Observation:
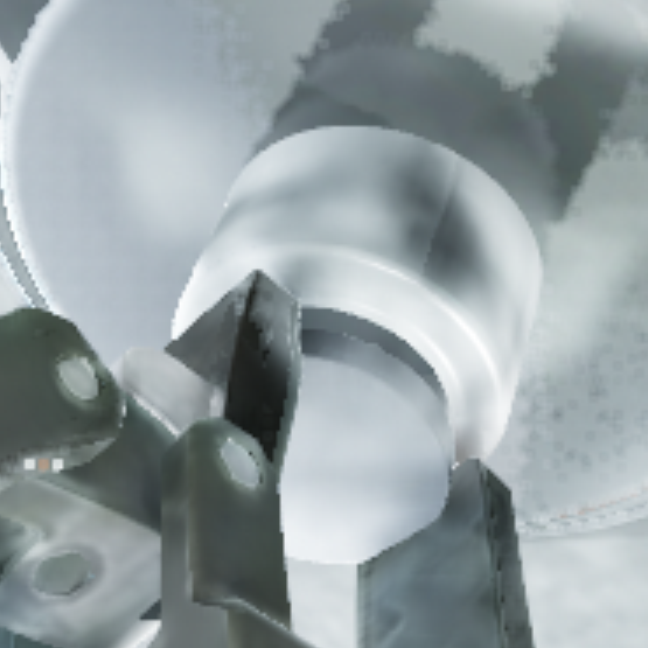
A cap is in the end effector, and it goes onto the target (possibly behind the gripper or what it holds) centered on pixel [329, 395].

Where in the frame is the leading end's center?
(321,430)

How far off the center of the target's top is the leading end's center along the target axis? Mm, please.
2 mm

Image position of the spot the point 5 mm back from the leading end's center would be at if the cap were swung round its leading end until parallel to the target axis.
(309,462)

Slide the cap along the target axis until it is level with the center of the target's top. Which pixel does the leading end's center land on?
(326,417)

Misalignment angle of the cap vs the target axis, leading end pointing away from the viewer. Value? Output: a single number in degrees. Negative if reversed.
4

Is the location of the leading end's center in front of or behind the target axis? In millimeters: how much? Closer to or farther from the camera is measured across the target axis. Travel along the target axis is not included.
behind, 4 mm

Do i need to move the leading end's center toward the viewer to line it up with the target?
yes

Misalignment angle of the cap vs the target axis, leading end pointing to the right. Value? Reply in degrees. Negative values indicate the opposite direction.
-1
